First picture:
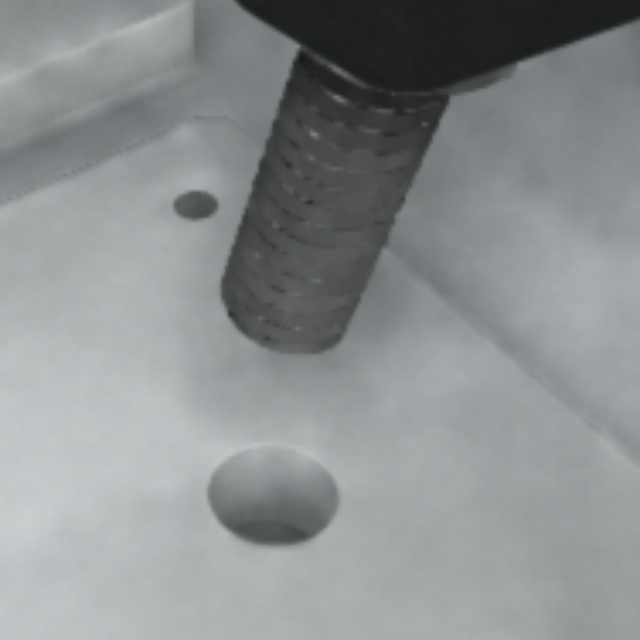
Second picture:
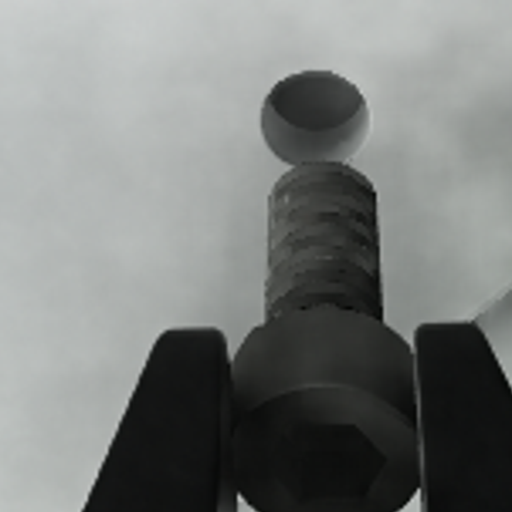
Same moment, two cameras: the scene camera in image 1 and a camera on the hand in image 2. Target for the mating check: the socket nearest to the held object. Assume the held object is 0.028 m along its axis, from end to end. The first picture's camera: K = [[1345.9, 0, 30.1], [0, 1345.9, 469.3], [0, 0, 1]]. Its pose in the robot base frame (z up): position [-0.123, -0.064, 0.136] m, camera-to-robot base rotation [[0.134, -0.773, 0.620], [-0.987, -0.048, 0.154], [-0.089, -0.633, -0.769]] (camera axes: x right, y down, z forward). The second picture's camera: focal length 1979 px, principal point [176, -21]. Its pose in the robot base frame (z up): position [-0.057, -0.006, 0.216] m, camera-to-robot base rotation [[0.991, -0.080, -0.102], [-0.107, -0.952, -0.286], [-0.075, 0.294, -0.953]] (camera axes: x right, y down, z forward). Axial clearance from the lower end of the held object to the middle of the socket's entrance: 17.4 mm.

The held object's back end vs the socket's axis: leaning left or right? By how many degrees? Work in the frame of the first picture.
Right, 12°
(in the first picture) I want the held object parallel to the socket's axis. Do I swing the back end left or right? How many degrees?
Left, 12°
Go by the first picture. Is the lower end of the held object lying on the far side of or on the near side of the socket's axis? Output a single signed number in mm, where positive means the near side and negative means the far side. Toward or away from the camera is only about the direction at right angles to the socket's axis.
-1
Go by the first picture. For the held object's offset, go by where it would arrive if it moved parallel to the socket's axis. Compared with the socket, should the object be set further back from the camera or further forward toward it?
Further forward
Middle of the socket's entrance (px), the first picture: [272, 492]
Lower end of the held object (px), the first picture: [282, 306]
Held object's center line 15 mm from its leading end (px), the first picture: [360, 105]
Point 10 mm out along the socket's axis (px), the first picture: [280, 396]
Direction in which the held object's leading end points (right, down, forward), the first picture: [-0.12, 0.60, 0.79]
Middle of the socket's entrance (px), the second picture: [315, 121]
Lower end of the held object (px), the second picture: [322, 200]
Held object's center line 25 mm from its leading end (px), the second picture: [325, 427]
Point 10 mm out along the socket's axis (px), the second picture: [314, 166]
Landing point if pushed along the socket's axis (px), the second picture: [323, 117]
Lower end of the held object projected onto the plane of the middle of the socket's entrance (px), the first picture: [269, 484]
